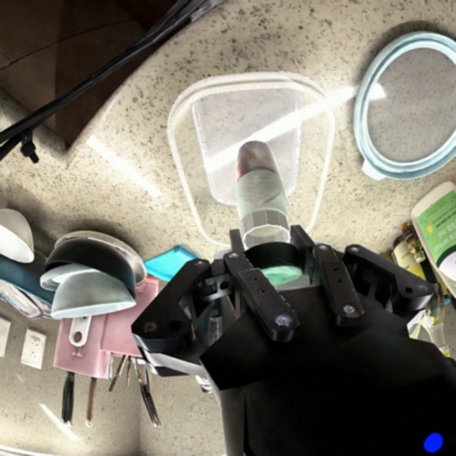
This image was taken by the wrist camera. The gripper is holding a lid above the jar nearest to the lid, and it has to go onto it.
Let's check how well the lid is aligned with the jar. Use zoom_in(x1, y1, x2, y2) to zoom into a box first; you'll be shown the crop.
zoom_in(210, 190, 310, 290)
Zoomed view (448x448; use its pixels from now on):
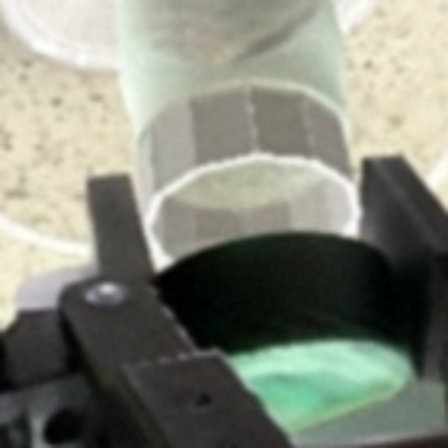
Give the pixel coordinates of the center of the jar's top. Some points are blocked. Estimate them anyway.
(252, 222)
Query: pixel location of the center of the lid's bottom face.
(263, 294)
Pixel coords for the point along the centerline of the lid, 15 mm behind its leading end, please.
(277, 383)
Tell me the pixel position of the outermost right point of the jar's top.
(361, 207)
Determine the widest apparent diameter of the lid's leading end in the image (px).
263 px
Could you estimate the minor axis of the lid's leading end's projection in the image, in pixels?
113 px
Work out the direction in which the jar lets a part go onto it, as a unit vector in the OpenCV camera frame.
[-0.01, -0.80, 0.61]
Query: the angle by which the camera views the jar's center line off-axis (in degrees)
56.2°
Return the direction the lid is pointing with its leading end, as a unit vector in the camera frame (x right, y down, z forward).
[-0.07, -0.84, 0.54]
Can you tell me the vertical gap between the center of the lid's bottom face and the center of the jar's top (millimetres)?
13.5 mm
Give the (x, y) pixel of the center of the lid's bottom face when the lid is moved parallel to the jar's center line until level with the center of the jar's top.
(254, 223)
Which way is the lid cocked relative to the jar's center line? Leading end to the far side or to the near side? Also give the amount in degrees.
Near side, 5.0°
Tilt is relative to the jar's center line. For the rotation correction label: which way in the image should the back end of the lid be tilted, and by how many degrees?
Left, 2.4°
